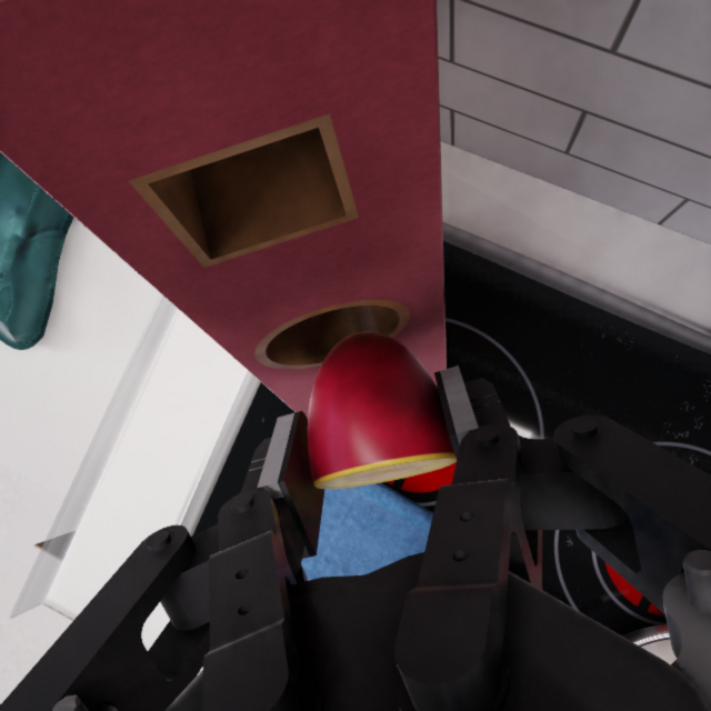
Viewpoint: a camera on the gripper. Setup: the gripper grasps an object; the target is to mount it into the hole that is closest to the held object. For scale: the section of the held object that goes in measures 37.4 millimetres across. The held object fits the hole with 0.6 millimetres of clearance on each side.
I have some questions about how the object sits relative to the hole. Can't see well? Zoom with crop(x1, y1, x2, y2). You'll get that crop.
crop(200, 240, 510, 550)
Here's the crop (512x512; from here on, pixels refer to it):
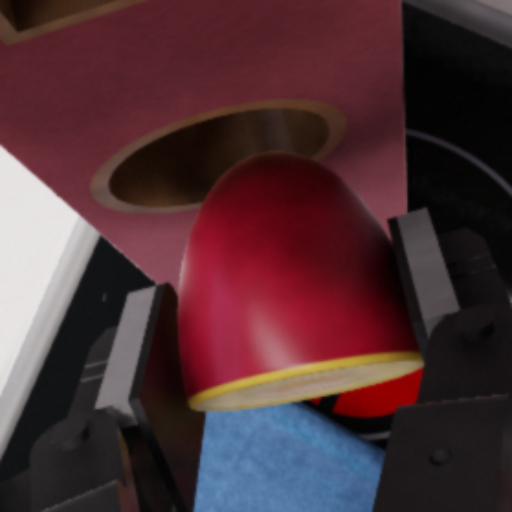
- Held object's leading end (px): [264, 155]
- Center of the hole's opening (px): [220, 161]
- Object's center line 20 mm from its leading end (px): [286, 268]
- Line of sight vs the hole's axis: 70°
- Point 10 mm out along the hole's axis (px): [236, 215]
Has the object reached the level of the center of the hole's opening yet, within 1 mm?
Yes
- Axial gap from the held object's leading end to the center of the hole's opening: 1 mm
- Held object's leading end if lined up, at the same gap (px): [221, 164]
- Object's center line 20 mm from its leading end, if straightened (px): [297, 265]
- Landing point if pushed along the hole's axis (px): [263, 152]
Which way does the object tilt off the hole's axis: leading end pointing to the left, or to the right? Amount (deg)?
5° right
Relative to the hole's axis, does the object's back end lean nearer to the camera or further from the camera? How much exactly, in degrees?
1° further
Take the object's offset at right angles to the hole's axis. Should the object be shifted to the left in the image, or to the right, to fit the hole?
It should be shifted to the left.
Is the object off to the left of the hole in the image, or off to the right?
It's off to the right.
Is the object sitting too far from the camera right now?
Yes
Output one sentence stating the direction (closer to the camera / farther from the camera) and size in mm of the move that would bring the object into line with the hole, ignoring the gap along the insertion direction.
Move it 2 mm closer to the camera.
